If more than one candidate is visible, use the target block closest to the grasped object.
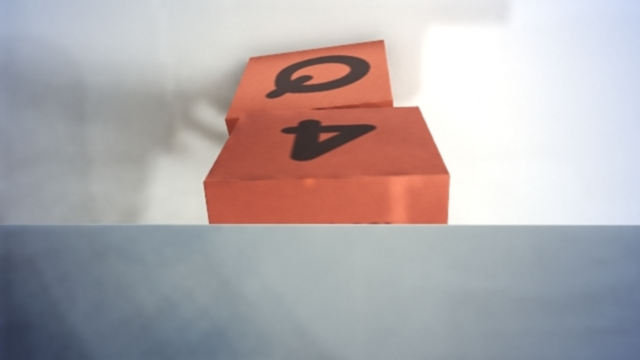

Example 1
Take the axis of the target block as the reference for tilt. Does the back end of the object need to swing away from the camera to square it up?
Yes

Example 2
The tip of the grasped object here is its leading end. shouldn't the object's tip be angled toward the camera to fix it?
yes

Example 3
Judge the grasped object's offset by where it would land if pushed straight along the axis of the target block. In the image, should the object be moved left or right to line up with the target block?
Left

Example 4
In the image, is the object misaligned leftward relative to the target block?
No

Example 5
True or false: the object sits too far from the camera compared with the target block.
False

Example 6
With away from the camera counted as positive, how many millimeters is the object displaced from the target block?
-2 mm

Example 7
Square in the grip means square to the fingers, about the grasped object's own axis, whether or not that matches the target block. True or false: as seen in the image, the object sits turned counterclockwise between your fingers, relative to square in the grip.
True

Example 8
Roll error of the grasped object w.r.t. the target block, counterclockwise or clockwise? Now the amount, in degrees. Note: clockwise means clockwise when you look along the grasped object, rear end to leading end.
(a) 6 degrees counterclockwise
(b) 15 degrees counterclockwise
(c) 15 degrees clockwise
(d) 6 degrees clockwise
d
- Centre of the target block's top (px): [320, 179]
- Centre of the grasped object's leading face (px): [333, 189]
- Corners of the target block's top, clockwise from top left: [222, 118], [393, 97], [406, 233], [259, 248]
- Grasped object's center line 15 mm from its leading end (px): [332, 212]
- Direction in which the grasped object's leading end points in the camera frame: [0.04, -0.39, 0.92]
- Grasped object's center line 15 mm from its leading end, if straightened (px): [331, 220]
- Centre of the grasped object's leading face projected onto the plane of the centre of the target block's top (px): [333, 174]
